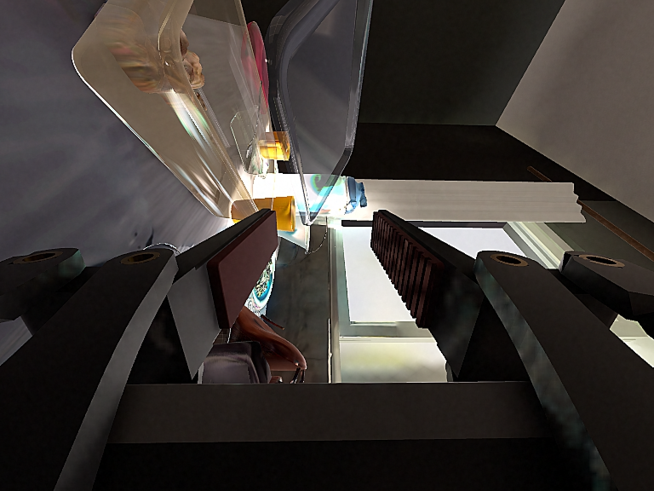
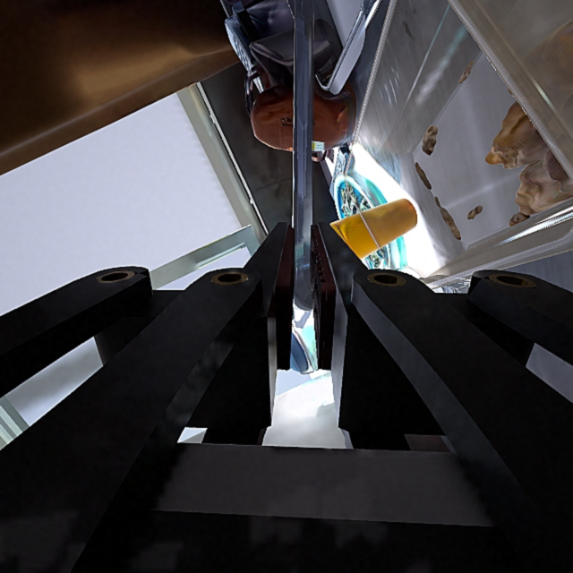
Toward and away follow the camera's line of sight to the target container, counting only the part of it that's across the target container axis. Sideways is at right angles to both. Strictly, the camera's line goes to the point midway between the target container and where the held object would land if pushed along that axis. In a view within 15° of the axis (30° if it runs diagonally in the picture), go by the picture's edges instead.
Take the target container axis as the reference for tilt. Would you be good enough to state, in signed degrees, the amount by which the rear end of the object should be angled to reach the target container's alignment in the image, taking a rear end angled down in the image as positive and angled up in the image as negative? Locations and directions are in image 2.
+25°
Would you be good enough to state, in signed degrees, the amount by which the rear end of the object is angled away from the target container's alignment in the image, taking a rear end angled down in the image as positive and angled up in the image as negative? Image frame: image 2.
-25°
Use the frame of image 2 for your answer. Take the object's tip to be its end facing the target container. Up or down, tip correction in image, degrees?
Up 25°
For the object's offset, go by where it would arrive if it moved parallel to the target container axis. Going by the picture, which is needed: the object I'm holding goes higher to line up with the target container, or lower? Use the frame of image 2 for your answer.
lower
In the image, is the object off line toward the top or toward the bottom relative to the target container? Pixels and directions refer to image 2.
Toward the top
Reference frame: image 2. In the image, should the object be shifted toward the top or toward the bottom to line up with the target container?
Toward the bottom
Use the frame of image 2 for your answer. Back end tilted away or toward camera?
away
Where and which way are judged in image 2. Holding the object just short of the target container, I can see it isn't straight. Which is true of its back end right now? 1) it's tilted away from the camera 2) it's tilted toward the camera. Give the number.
1
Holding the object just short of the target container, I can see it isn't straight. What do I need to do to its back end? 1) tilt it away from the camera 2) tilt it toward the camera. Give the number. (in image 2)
2
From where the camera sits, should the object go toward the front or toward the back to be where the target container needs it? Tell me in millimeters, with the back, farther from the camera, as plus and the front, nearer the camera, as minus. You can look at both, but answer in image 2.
+10.2 mm
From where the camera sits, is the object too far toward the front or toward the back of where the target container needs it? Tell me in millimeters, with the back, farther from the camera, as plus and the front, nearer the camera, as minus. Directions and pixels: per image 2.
-10.2 mm
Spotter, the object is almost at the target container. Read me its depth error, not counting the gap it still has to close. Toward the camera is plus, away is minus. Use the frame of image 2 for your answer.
+10.2 mm
